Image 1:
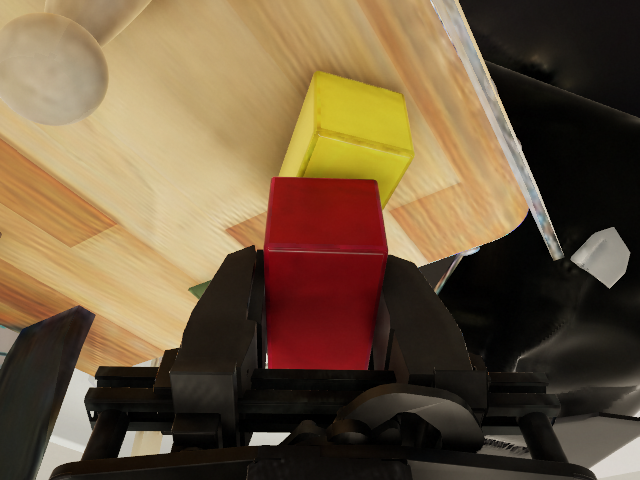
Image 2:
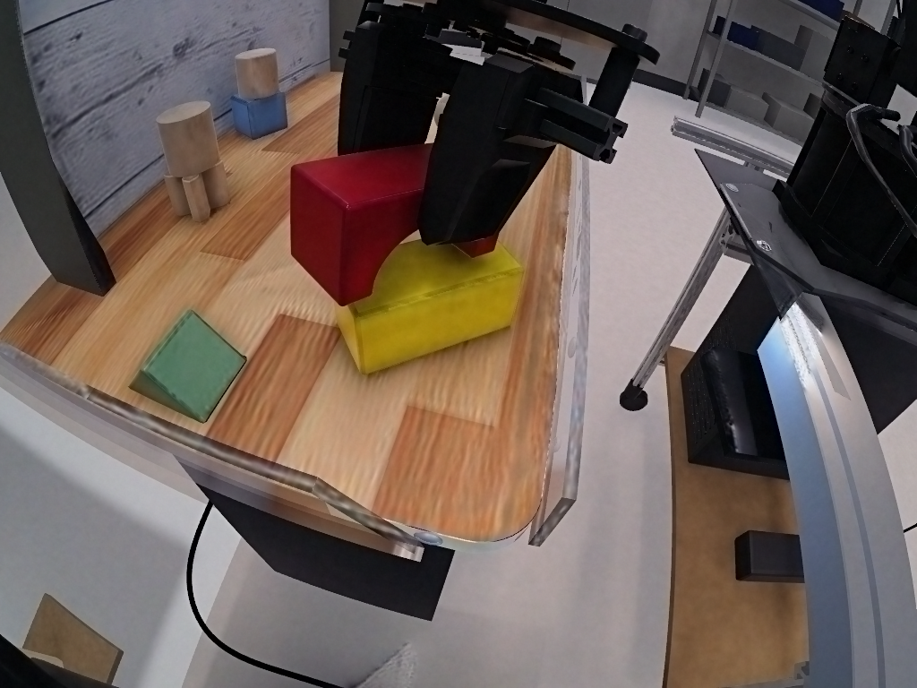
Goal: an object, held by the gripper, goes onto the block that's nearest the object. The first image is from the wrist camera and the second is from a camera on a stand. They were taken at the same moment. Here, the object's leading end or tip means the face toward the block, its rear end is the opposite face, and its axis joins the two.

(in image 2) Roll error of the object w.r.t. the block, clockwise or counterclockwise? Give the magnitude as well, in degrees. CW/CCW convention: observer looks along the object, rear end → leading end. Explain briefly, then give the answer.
Across its leading end, its midline runs from [312, 281] to [465, 231]
Matched to the block, that would run from [303, 266] to [478, 243]
So it's rolled about 15° counterclockwise
So: counterclockwise, 15 deg
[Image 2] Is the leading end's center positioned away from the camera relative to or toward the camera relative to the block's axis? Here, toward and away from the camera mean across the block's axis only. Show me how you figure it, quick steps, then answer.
Image 2: leading end at [397, 252], block at [428, 263]
Image 1: leading end at [319, 255], block at [331, 217]
Let g be the gap along the axis, d the offset away from image 2's camera, and s the offset to the right in image 2
s ≈ -9.9 mm
In image 2 it looks 2.8 mm out along the axis: 0.78 g + 0.63 d + 0.03 s = 2.8
In image 1 it looks 12.0 mm out along the axis: 0.74 g - 0.47 d - 0.48 s = 12.0
Solving: g = 7.2 mm, d = -4.0 mm
So: toward
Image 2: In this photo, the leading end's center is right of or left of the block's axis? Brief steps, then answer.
Leading end at [397, 252], block at [428, 263]
Gap along the axis ≈ 7.2 mm
Pushed straight on, it lands at [397, 270]
Its miss has a component of 30.2 px left
Scale that way ≈ 3.05 px/mm
Offset = 30.2 / 3.05 = 9.9 mm
So: left
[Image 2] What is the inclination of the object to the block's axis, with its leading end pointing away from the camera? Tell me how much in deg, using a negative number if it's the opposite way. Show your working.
If it were straight, the object would be seen about 52° from end-on
It's seen about 58° from end-on
Its rear end leans 58 - 52 = 6° away from the camera, so its leading end points toward the camera
So: -6
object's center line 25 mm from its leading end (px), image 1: [320, 317]
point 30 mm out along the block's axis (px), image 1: [334, 299]
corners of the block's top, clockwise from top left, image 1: [314, 130], [418, 155], [343, 280], [262, 266]
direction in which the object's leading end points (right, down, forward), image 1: [-0.01, -0.66, 0.75]
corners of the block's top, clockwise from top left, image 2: [327, 260], [484, 222], [527, 268], [355, 318]
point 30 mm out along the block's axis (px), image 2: [433, 184]
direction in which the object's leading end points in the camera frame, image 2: [-0.19, 0.72, 0.67]
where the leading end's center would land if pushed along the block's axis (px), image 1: [319, 238]
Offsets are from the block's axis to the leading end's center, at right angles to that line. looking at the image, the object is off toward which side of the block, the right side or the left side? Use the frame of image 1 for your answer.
the left side
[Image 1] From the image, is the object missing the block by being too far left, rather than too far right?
Yes
